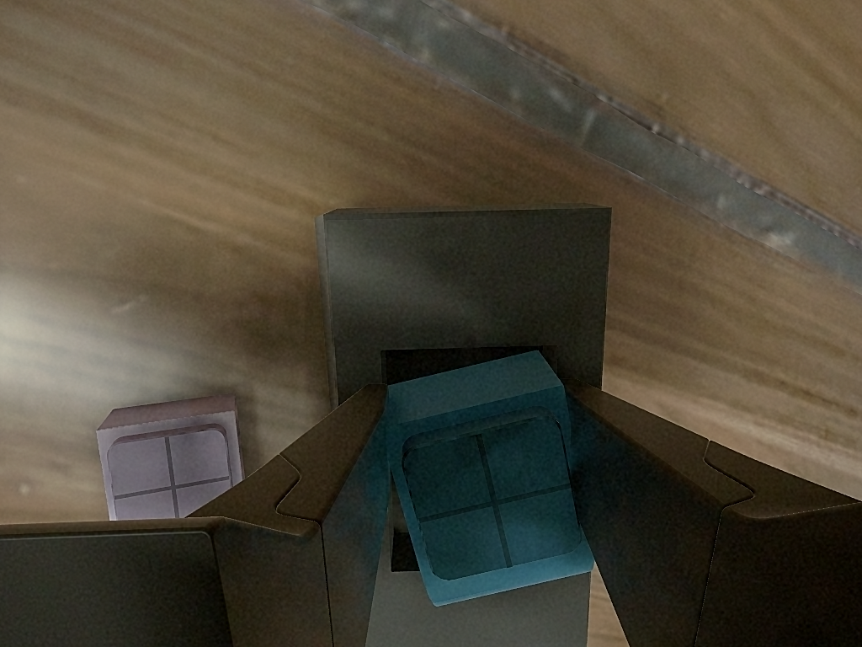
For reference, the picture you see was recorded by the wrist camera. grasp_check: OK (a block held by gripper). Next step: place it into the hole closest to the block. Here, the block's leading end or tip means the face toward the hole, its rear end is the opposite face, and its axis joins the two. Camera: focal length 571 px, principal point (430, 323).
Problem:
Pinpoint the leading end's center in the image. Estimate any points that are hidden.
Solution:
(485, 471)

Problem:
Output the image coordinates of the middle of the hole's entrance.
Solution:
(470, 464)

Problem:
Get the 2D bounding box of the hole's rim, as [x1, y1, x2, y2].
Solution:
[380, 345, 558, 572]

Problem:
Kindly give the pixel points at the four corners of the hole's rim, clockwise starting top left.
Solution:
(380, 350), (558, 345), (550, 566), (390, 572)

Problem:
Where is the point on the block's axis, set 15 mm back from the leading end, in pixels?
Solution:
(496, 513)

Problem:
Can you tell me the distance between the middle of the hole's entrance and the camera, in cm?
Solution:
12.4 cm

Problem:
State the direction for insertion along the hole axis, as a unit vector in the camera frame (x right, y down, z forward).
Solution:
[-0.02, -0.25, 0.97]

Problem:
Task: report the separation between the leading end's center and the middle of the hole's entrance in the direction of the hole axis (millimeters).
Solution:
1.0

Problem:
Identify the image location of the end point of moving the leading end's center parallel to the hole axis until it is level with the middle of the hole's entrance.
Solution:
(484, 469)

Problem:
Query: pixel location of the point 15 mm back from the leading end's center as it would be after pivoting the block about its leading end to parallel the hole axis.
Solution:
(494, 512)

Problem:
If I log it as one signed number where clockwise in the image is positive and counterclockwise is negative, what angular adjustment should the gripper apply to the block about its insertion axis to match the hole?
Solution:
12.1°

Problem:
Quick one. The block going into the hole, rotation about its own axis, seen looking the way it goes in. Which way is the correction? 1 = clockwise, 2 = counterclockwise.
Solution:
1

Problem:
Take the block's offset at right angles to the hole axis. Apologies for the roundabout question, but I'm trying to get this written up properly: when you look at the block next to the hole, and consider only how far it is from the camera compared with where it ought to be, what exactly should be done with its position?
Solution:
Move it closer to the camera

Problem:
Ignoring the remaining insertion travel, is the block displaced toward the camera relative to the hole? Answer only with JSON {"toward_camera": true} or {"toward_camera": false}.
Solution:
{"toward_camera": false}

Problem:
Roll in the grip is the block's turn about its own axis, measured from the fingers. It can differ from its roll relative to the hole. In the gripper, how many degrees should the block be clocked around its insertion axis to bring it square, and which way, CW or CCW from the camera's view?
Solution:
12.4° CW

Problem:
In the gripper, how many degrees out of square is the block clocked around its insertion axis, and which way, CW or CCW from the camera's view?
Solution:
12.4° CCW

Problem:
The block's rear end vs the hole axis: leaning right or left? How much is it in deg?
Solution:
1.0° right
